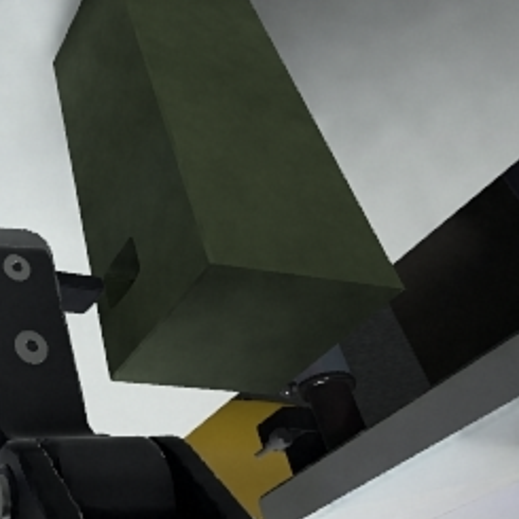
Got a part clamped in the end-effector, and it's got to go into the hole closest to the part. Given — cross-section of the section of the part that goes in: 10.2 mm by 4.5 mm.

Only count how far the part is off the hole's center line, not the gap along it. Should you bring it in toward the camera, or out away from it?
In toward the camera

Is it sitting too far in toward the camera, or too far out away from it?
Too far out away from it

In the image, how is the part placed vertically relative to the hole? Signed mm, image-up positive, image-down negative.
-5.0 mm
